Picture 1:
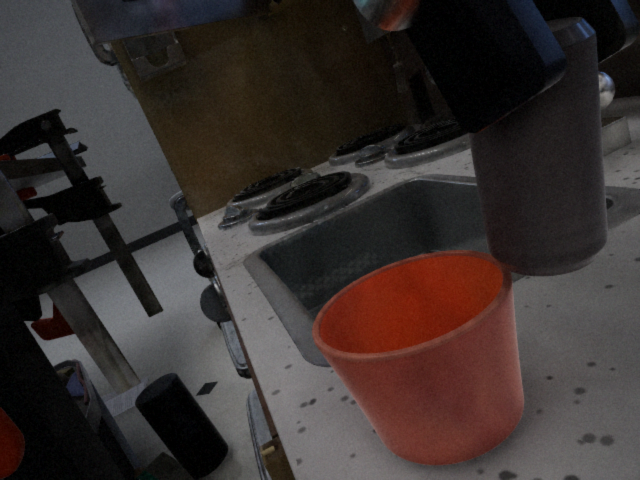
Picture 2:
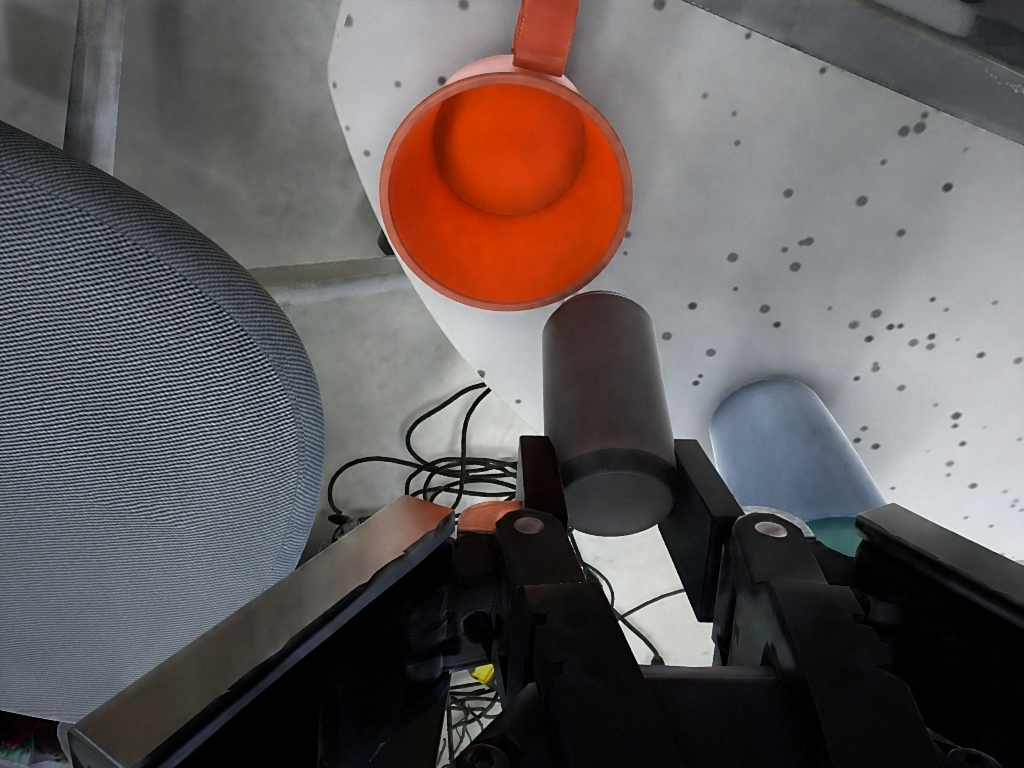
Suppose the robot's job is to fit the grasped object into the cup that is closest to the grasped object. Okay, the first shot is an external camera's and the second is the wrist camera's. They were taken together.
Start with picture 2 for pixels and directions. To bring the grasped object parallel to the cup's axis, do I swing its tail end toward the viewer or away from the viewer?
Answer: Toward
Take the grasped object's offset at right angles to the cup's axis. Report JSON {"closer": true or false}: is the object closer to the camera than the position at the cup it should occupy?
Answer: {"closer": false}
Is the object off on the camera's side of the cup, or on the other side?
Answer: the other side
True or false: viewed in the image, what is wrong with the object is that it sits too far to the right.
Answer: True
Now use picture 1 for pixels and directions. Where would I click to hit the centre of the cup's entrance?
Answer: [405, 296]
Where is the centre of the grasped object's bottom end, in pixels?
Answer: [546, 252]
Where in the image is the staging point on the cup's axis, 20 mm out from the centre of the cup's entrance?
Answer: [382, 233]
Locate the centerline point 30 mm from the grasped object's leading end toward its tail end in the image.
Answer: [533, 139]
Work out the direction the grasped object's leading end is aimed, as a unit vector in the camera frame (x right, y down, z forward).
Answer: [0.28, 0.88, 0.38]
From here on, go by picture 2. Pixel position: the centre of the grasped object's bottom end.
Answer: [597, 327]
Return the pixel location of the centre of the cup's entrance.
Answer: [505, 204]
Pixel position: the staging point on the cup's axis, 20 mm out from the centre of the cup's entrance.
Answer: [503, 245]
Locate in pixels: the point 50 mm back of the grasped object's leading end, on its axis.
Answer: [612, 489]
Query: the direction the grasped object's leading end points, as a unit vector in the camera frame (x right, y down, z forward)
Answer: [0.01, -0.72, 0.69]
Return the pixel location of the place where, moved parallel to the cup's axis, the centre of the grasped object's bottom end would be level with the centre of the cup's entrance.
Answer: [596, 320]
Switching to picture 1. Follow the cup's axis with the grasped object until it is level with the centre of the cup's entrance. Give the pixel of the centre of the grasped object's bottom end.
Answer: [549, 263]
